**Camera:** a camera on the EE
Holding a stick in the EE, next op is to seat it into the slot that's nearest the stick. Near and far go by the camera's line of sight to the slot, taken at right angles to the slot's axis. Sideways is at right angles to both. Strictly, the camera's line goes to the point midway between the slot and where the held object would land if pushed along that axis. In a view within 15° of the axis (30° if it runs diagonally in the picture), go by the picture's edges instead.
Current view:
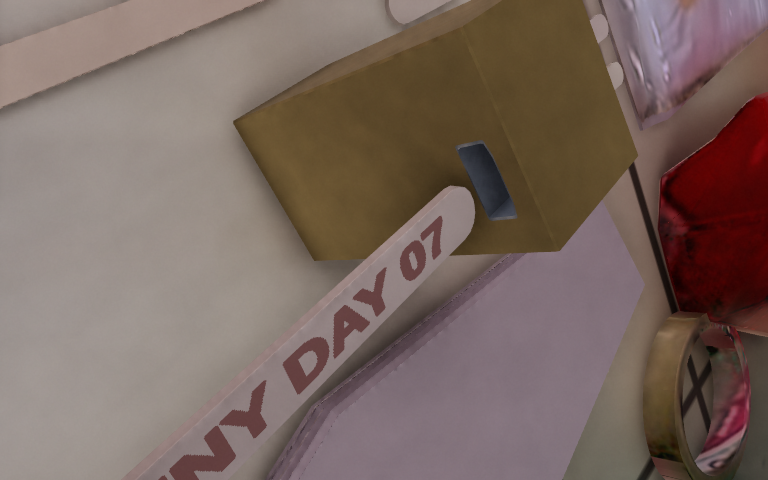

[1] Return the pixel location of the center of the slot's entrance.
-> (487, 181)
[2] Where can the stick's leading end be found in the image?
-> (469, 200)
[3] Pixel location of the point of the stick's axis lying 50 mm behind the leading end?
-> (258, 402)
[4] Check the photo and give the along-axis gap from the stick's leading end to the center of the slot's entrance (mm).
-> 3 mm
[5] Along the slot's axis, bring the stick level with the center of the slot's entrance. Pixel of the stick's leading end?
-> (477, 192)
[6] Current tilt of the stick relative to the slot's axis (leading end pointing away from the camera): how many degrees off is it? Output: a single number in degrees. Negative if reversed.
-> 0
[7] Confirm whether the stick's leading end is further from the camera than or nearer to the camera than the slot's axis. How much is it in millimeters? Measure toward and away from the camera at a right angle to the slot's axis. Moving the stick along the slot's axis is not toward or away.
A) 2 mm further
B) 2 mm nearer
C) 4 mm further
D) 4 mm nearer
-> C
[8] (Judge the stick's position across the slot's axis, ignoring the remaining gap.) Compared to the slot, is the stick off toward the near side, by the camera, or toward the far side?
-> Toward the far side, 4 mm.
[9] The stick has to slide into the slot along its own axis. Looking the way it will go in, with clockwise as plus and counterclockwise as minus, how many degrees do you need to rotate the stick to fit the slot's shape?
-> -13°
